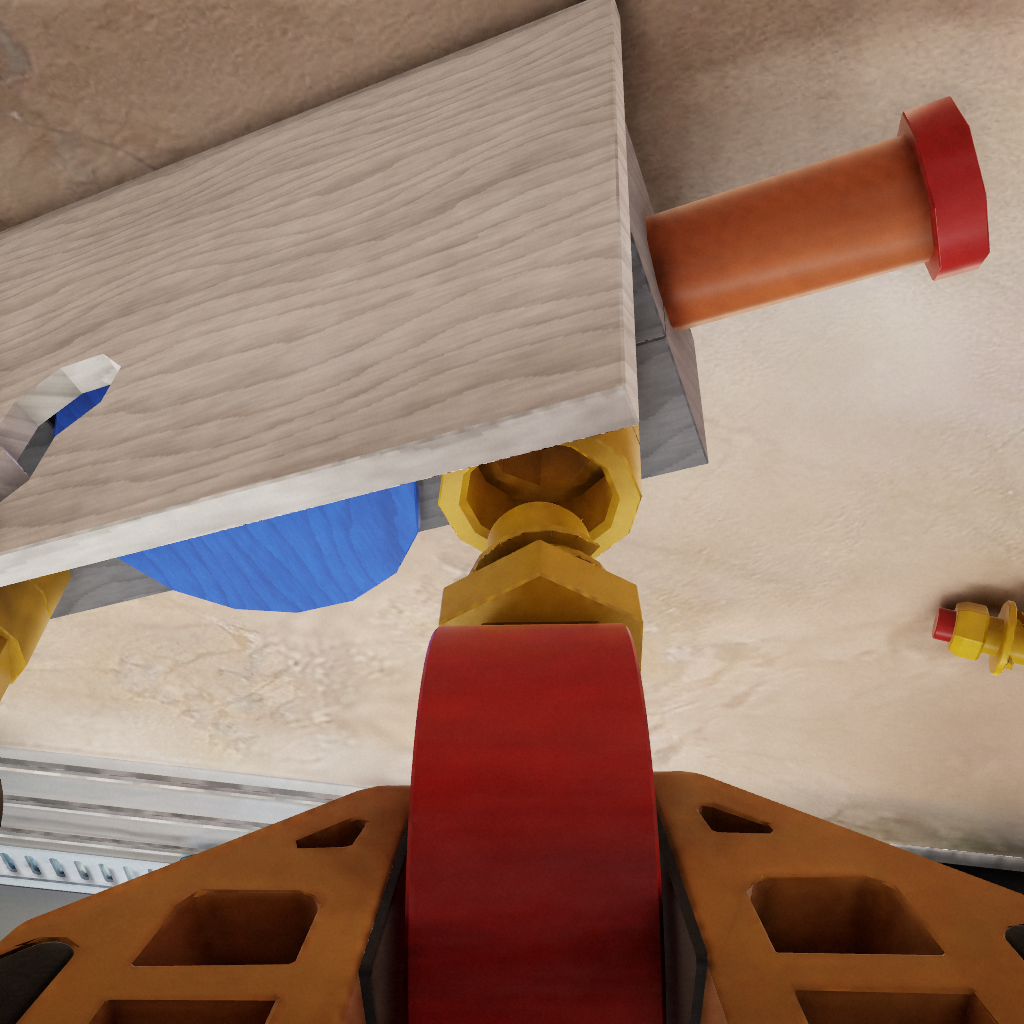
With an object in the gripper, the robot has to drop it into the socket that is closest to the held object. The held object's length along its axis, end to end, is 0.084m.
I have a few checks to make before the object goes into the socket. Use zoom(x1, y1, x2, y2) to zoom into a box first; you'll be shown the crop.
zoom(330, 280, 950, 900)
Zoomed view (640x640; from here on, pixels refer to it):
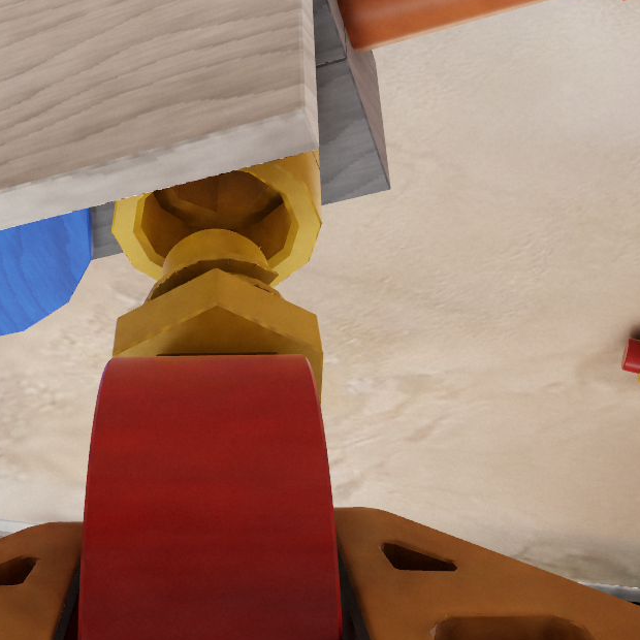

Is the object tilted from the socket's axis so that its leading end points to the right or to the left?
left

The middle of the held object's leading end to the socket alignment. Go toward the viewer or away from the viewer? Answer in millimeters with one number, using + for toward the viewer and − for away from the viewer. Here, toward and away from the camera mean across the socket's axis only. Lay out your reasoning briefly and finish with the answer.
Leading end at (215, 268), socket at (215, 228)
Gap along the axis ≈ 4.2 mm
Pushed straight in, it lands at (216, 247)
Its miss has a component of 18.7 px away from the viewer
Scale that way ≈ 4.96 px/mm
Offset = 18.7 / 4.96 = 3.8 mm
Answer: 3.8

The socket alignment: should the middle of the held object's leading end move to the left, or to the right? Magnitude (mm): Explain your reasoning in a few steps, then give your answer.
Leading end at (215, 268), socket at (215, 228)
Gap along the axis ≈ 4.2 mm
Pushed straight in, it lands at (216, 247)
Its miss has a component of 2.5 px to the right
Scale that way ≈ 7.0 px/mm
Offset = 2.5 / 7.0 = 0.4 mm
Answer: left, 0.4 mm

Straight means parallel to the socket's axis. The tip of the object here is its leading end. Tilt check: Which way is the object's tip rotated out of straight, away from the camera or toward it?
The tip is rotated 14° away from the camera.

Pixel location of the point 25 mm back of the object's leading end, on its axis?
(217, 379)

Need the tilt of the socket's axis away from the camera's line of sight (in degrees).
44 deg

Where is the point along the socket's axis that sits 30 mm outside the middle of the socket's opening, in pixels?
(204, 402)

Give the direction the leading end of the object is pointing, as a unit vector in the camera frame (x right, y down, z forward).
[0.01, -0.51, 0.86]

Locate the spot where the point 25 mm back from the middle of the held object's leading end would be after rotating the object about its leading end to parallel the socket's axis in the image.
(206, 415)
